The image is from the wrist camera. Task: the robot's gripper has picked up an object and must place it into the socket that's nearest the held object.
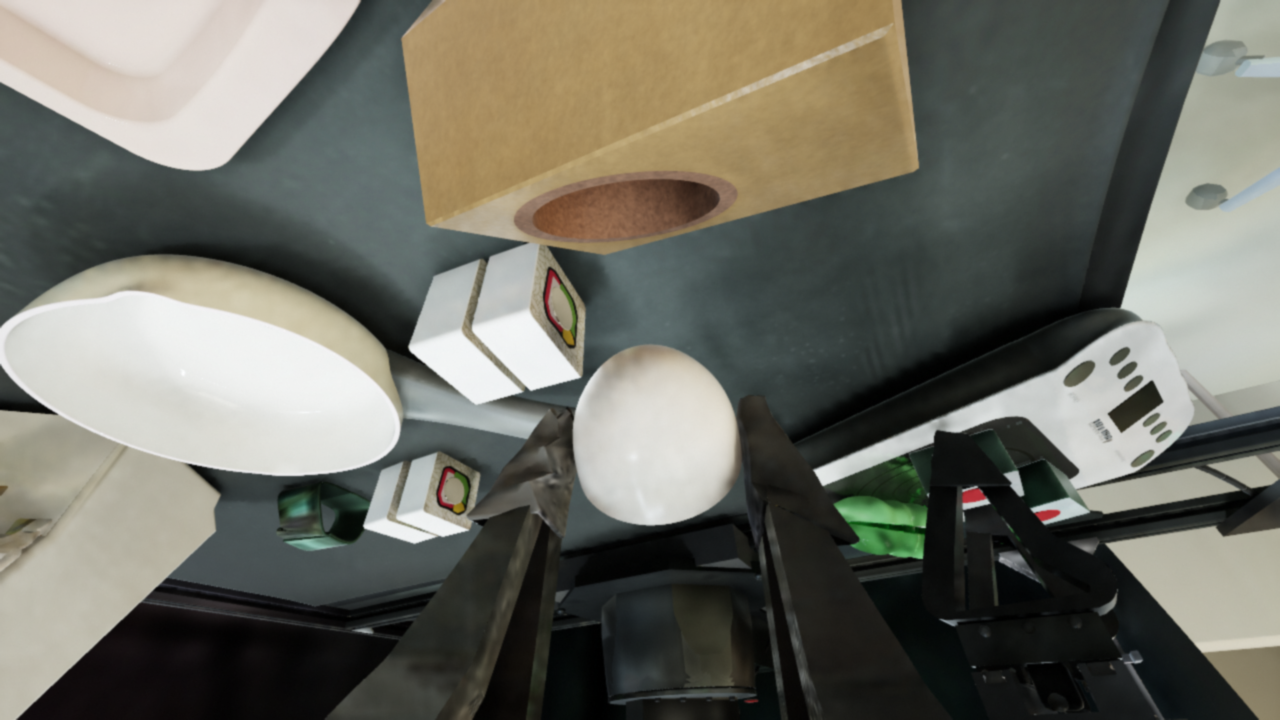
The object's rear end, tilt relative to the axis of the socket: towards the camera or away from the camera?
away

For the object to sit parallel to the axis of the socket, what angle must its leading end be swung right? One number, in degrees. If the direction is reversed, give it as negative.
3

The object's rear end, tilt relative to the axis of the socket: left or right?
right

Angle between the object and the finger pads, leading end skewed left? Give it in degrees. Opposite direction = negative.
3

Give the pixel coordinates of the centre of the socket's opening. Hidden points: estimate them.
[626, 214]

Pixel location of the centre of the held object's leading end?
[640, 355]

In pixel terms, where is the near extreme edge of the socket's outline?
[622, 181]

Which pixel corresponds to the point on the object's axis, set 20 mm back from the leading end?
[653, 427]

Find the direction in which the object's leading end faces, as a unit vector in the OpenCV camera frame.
[-0.15, -0.83, -0.53]

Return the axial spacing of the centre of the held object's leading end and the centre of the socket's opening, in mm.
29.4

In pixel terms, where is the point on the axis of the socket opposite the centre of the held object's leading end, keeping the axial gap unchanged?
[643, 354]

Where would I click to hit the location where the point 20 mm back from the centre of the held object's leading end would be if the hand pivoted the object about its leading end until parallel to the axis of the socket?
[652, 450]

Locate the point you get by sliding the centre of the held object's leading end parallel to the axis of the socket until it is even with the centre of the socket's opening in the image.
[623, 214]

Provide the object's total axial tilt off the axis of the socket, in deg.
31
